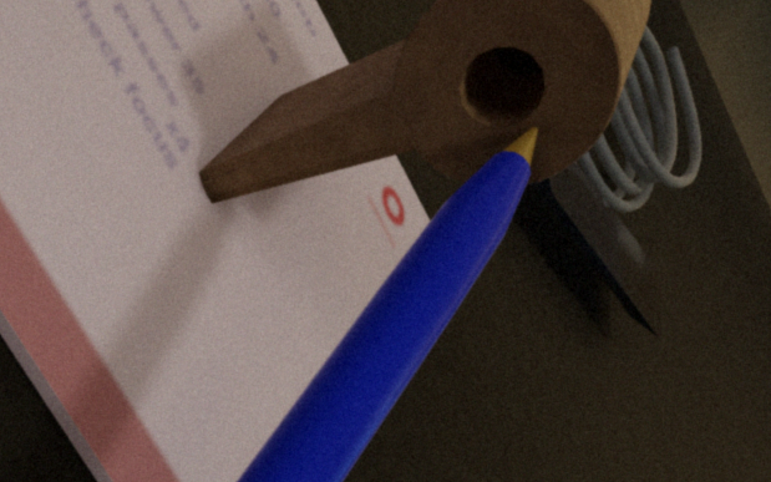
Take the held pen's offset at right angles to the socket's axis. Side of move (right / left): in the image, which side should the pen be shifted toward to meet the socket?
Left
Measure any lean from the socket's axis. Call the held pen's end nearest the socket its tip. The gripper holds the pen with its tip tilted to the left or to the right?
The tip is tilted to the right.
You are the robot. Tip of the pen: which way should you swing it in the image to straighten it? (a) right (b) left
b
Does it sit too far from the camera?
Yes.
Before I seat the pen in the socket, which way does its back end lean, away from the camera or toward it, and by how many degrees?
Away from the camera, by 13.4 degrees.
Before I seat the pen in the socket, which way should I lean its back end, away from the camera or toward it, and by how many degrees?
Toward the camera, by 13.4 degrees.
